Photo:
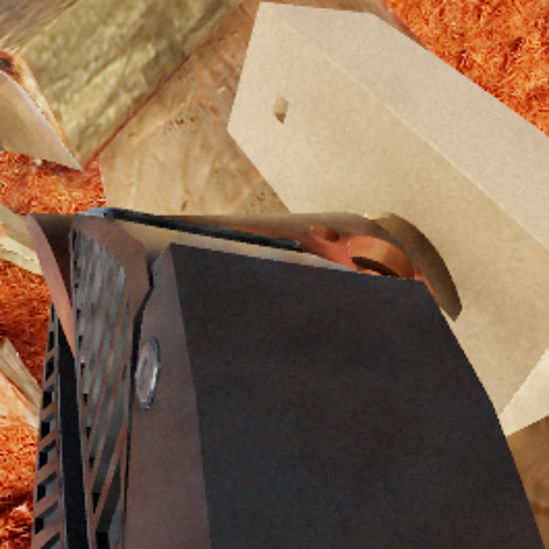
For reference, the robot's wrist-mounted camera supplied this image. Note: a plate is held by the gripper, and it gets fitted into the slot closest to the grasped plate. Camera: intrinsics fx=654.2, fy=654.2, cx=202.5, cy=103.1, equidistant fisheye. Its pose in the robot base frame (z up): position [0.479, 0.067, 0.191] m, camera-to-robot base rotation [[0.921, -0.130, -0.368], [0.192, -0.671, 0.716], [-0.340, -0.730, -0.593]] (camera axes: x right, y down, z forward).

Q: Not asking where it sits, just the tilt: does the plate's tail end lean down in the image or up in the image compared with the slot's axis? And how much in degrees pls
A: 2° up
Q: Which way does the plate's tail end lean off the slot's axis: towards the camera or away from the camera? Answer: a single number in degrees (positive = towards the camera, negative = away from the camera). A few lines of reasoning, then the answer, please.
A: If it were straight, the plate would be seen about 49° from end-on
It's seen about 40° from end-on
Its tail end leans 49 - 40 = 9° towards the camera, so its leading end points away from the camera
=> +9
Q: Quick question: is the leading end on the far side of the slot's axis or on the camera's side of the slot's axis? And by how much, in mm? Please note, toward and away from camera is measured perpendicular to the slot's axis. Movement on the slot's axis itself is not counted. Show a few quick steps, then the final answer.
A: Leading end at (394, 253), slot at (414, 251)
Gap along the axis ≈ 10.8 mm
Pushed straight in, it lands at (429, 247)
Its miss has a component of 15.6 px towards the camera
Scale that way ≈ 3.0 px/mm
Offset = 15.6 / 3.0 = 5.2 mm
=> 5.2 mm to the camera's side
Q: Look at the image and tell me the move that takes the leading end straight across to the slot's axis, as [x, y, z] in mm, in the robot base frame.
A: [-3.8, 1.6, -3.2]
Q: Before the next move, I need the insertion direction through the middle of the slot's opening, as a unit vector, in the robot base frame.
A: [0.68, 0.47, -0.57]
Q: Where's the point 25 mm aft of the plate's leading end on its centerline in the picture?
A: (308, 262)
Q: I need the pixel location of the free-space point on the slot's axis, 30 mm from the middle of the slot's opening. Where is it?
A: (307, 267)
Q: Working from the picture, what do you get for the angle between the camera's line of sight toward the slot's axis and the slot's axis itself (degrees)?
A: 47
